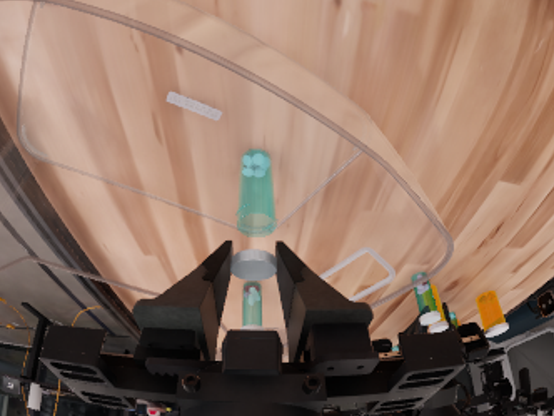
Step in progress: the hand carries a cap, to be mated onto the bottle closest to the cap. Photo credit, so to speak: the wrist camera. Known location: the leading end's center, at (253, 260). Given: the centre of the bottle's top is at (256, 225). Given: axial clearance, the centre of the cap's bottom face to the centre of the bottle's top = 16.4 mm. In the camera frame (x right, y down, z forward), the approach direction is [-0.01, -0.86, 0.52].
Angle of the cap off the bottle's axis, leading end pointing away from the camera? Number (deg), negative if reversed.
-4
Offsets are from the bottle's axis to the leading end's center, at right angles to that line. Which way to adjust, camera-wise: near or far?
Near.
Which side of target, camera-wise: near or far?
Far.
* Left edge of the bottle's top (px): (236, 226)
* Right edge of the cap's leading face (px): (276, 261)
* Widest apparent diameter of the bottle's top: 40 px
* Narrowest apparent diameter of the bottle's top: 25 px
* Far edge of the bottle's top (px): (256, 238)
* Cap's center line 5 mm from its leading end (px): (253, 268)
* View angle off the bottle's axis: 50°
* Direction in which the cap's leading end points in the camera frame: [0.01, -0.89, 0.46]
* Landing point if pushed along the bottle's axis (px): (253, 238)
